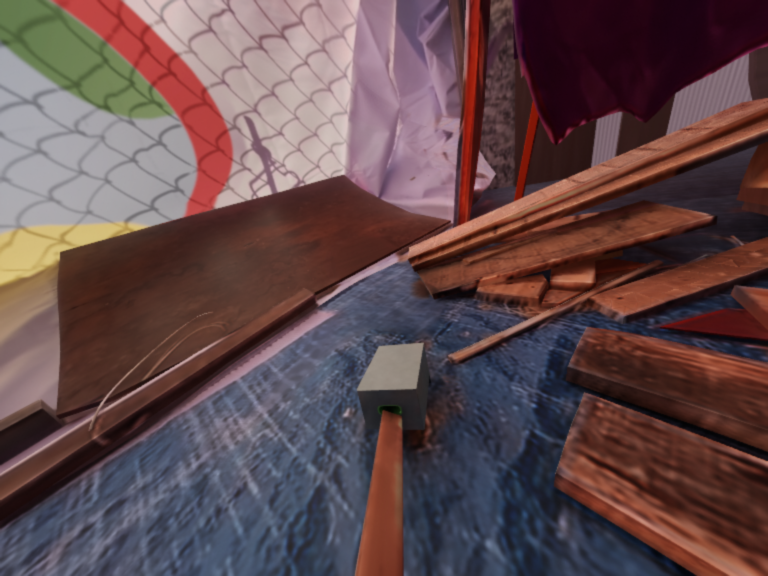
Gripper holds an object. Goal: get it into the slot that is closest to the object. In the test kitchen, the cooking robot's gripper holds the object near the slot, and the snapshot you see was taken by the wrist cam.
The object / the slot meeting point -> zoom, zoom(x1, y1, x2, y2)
zoom(300, 380, 430, 510)
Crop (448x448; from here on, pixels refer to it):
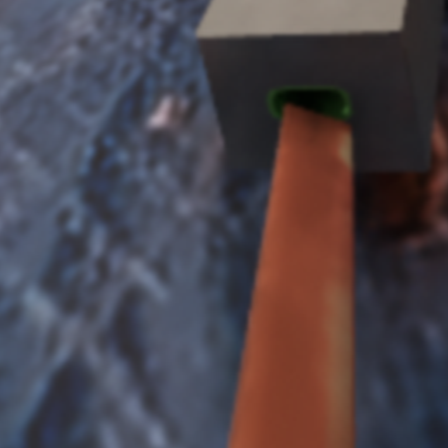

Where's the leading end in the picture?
[317, 115]

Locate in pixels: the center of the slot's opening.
[308, 104]

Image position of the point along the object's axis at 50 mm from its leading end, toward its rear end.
[289, 400]

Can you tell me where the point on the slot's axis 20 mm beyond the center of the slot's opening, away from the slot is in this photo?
[278, 210]

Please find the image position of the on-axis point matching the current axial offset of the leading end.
[302, 127]

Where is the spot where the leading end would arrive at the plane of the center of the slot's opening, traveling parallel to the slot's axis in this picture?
[324, 93]

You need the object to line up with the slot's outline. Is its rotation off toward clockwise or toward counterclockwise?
It's off toward clockwise.

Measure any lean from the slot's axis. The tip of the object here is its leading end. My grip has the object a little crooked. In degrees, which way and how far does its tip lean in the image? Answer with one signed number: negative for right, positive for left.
5°

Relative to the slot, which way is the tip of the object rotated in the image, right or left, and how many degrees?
Left, 5 degrees

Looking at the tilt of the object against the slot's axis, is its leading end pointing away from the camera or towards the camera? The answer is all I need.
away

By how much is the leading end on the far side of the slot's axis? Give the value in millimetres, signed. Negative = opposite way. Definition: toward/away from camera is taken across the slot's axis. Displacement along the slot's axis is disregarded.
-3

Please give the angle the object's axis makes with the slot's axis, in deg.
16°
